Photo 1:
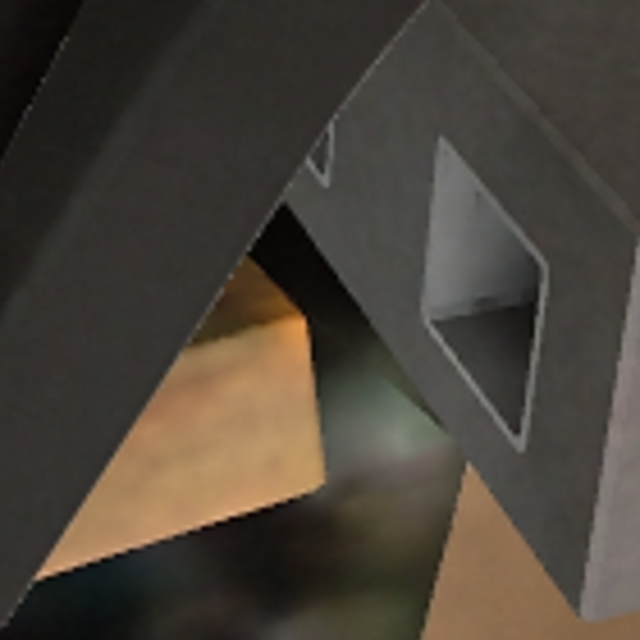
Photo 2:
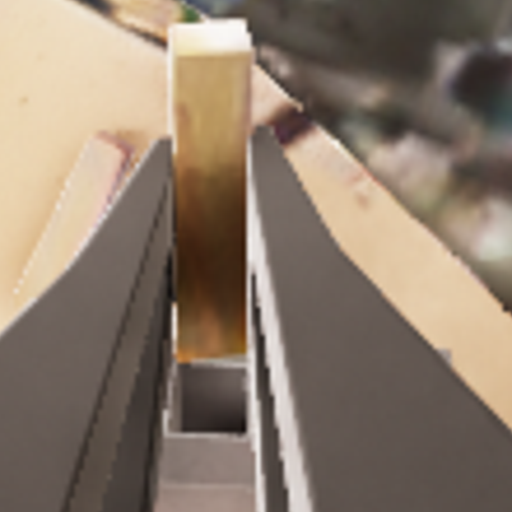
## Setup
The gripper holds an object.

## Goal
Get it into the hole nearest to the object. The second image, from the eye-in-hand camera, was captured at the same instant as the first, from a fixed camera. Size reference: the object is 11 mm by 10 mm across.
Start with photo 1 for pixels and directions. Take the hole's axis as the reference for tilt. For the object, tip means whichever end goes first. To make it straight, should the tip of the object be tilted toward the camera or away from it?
The tip should be tilted 3° away from the camera.

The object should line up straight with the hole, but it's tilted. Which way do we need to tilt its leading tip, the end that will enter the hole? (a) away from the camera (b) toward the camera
a

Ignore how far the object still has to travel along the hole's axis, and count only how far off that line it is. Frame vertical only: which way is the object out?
Toward the bottom

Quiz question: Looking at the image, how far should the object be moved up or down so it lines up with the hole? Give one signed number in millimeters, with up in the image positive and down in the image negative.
+1.3 mm

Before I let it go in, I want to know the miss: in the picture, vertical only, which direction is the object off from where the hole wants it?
Down

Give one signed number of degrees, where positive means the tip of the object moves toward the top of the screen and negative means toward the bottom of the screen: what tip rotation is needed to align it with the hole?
-6

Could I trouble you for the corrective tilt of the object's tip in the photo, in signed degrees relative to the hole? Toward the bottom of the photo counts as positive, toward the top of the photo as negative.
+6°
